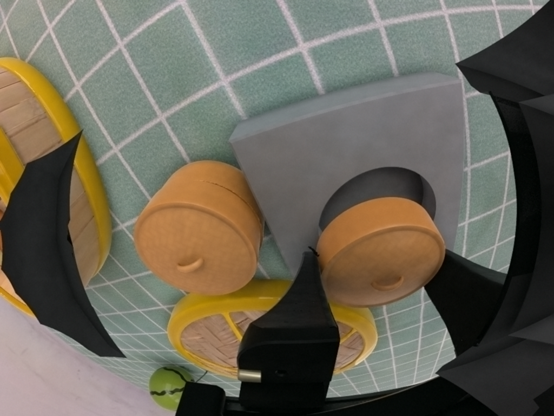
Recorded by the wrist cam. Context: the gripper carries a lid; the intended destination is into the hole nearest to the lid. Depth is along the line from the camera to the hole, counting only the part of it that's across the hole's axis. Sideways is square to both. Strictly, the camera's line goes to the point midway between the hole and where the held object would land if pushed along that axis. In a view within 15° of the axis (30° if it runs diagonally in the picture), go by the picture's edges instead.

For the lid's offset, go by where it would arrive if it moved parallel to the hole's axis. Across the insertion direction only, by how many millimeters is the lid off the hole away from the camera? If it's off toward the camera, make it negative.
+8.1 mm
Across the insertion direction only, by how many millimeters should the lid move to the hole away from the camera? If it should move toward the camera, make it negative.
-8.1 mm
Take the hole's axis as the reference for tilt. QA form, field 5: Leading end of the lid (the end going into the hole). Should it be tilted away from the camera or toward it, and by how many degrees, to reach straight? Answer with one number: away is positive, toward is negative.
3°
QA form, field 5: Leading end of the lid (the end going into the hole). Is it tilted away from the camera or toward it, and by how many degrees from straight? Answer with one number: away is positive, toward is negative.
-3°
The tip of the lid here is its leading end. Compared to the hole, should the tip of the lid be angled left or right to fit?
Left.
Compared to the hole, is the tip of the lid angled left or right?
Right.
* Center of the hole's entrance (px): (380, 224)
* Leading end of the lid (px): (376, 246)
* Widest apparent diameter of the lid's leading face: 120 px
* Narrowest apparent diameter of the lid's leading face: 78 px
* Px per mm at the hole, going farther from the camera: 1.5
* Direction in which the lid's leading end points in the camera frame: [0.02, -0.62, 0.78]
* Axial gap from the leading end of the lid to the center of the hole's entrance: 5.1 mm
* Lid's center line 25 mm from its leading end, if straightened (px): (390, 285)
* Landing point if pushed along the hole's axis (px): (373, 239)
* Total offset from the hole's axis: 10.3 mm
